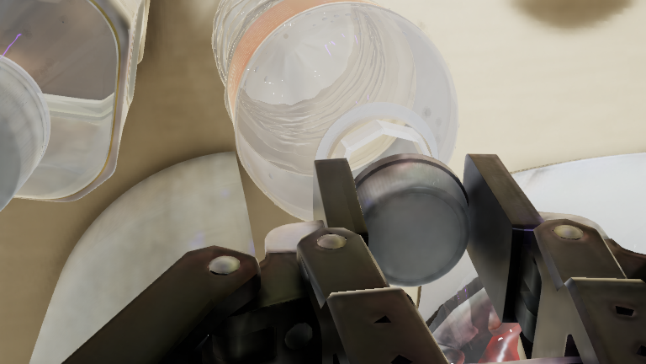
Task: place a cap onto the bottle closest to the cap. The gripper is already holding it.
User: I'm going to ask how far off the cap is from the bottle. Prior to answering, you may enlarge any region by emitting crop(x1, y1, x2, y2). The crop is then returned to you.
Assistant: crop(220, 74, 510, 364)
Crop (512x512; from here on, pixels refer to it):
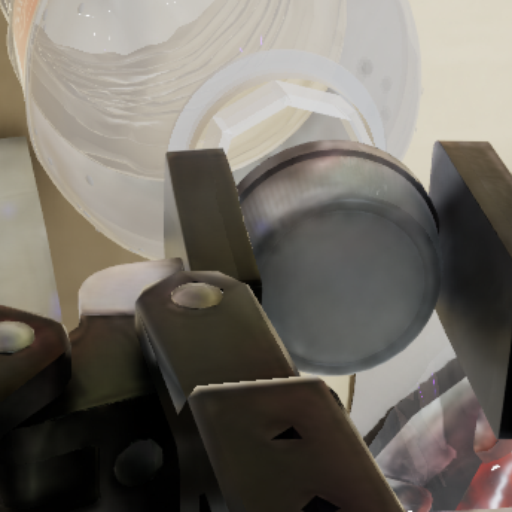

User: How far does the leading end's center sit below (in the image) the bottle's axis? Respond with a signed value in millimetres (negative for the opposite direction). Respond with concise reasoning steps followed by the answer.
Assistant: Leading end at [325, 246], bottle at [294, 185]
Gap along the axis ≈ 4.3 mm
Pushed straight on, it lands at [316, 234]
Its miss has a component of 50.2 px down in the image
Scale that way ≈ 7.09 px/mm
Offset = 50.2 / 7.09 = 7.1 mm
Final answer: 7.1

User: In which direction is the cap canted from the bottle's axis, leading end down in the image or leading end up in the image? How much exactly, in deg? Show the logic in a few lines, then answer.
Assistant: Leading end at [325, 246]
10 mm back along its center line: [339, 283]
If it were straight, that would be at [347, 277]
The difference has a component of 5.4 px down in the image
At about 7.44 px/mm, that's 5.4 / 7.44 = 0.7 mm
Its rear end leans asin(0.7 / 10) = 4° that way, so its leading end points up in the image
Final answer: 4 degrees up

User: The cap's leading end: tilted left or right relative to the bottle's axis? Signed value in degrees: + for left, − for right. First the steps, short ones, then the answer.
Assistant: Leading end at [325, 246]
10 mm back along its center line: [339, 283]
If it were straight, that would be at [347, 277]
The difference has a component of 7.2 px left
At about 7.88 px/mm, that's 7.2 / 7.88 = 0.9 mm
Its rear end leans asin(0.9 / 10) = 5° that way, so its leading end points right
Final answer: -5

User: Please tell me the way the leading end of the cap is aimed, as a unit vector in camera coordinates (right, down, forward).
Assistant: [-0.08, -0.42, 0.91]

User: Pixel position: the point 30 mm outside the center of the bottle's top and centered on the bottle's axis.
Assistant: [363, 278]

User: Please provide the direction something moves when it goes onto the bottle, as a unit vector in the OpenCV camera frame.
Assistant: [-0.17, -0.35, 0.92]

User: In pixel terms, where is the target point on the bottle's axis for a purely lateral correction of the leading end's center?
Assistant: [303, 196]
